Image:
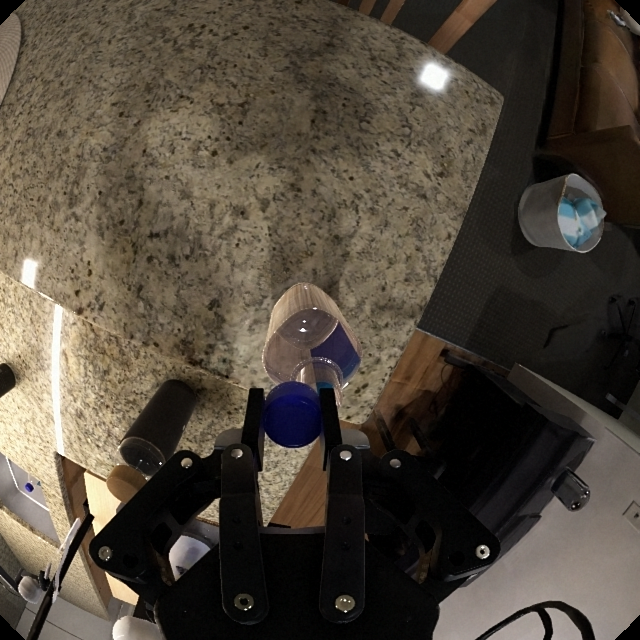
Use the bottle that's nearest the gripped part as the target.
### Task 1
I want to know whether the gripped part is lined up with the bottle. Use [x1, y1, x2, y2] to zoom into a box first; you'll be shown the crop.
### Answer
[190, 340, 350, 500]
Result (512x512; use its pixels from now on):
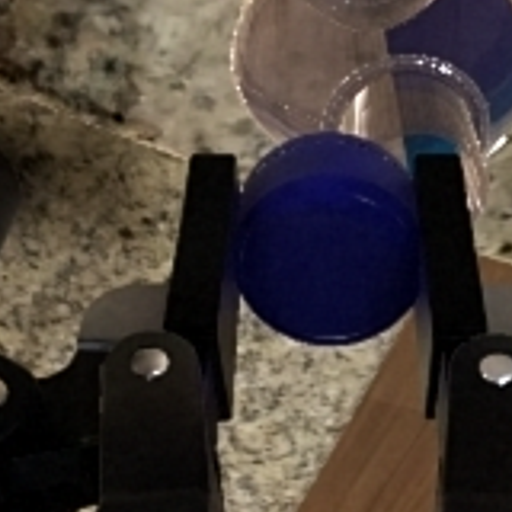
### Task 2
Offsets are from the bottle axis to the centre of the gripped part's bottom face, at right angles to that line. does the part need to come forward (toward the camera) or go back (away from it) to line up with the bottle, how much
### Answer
back, 1.5 mm
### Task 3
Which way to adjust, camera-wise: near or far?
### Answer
Far.
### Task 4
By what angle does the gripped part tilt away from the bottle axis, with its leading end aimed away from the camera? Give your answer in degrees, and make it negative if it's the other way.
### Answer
+8
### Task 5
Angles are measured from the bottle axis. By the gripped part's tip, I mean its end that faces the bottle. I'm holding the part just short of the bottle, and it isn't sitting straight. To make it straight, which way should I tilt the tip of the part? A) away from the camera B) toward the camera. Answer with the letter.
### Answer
B
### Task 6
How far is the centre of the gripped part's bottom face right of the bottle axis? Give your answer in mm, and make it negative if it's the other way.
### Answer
-14.9
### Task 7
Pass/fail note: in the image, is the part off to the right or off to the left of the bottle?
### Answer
Off to the left
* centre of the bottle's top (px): (416, 189)
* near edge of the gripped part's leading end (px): (319, 131)
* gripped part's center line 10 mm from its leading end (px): (329, 243)
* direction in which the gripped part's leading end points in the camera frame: [-0.08, -0.14, 0.99]
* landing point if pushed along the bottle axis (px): (329, 190)
